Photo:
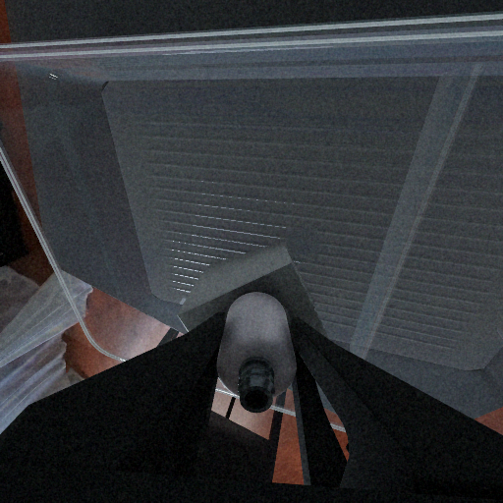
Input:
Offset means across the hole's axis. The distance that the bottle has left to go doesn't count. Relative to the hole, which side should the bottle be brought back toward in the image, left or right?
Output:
Right
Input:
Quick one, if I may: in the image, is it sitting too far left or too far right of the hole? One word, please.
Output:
left
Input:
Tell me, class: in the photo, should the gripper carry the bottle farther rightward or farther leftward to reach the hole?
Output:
It should carry it farther rightward.
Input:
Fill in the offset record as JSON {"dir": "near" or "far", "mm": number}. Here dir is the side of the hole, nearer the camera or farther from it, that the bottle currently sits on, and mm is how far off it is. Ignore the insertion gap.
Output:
{"dir": "near", "mm": 4.4}
